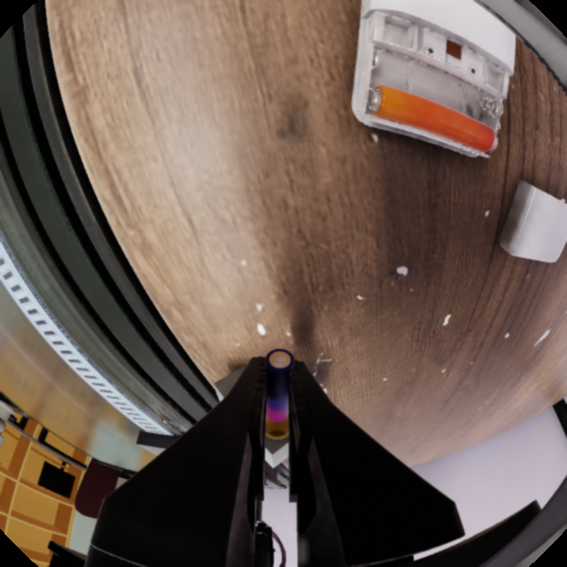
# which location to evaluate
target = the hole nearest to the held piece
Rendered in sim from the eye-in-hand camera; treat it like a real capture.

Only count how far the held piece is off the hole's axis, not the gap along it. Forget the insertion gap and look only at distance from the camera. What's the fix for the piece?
Move it toward the camera.
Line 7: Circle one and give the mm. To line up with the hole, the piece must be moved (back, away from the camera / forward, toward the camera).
Forward, toward the camera, 1.9 mm
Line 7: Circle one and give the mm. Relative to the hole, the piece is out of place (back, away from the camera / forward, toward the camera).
Back, away from the camera, 1.9 mm
